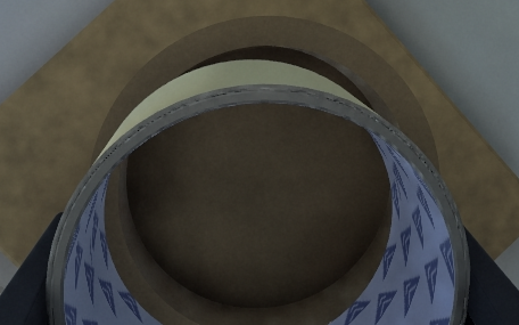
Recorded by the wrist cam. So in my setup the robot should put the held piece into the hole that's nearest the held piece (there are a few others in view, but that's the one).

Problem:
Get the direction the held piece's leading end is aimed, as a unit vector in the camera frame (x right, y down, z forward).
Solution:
[-0.08, -0.16, 0.98]
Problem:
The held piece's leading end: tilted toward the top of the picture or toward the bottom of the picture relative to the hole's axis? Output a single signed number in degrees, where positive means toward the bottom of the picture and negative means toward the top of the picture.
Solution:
-5
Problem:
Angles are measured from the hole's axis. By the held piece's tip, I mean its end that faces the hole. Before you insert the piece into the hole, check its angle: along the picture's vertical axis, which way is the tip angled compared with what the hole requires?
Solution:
Up
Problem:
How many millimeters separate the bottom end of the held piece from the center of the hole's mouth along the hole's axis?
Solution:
Hard to tell when looking along the axis: roughly 10 to 30 mm. A side view would help.
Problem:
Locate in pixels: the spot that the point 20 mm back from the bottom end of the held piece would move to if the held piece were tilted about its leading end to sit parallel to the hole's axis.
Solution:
(258, 238)
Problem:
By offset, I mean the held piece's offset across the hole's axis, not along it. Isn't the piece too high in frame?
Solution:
No
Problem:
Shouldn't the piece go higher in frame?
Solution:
Yes
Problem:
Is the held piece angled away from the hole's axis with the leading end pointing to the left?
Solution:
No
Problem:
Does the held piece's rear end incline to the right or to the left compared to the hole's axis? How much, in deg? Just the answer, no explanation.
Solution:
2° left
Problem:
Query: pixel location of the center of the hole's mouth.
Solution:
(269, 194)
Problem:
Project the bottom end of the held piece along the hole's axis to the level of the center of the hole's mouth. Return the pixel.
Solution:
(245, 199)
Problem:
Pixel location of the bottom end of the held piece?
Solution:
(250, 215)
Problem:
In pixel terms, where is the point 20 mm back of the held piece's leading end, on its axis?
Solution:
(255, 245)
